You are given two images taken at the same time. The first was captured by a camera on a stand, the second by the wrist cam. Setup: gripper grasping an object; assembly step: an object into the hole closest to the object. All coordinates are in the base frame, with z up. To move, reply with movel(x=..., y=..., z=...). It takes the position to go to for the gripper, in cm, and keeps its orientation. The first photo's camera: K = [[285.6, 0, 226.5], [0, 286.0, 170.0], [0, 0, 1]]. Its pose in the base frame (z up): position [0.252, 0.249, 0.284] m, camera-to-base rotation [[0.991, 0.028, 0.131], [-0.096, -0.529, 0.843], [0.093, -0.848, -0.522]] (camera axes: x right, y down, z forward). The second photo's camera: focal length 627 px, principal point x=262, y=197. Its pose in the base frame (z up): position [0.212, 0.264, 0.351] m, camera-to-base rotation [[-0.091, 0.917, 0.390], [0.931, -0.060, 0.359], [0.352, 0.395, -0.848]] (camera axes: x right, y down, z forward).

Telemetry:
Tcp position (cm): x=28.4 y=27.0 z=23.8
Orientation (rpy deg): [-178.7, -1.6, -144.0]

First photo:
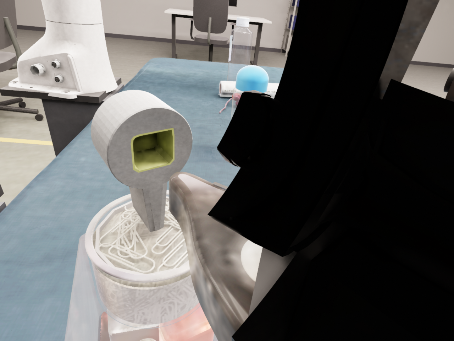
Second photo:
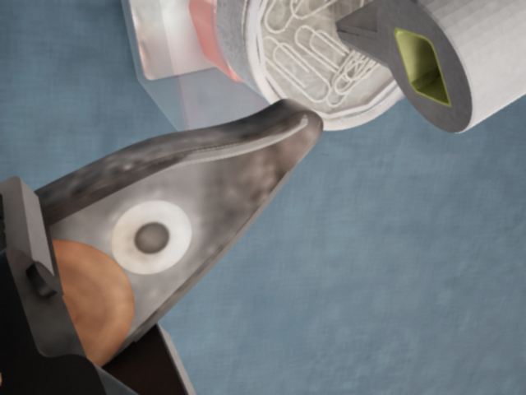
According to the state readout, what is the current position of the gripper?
x=28.4 y=27.0 z=23.8
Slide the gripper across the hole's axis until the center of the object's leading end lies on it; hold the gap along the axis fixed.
movel(x=28.9, y=27.3, z=23.6)
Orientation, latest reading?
[-178.7, -1.6, -144.0]
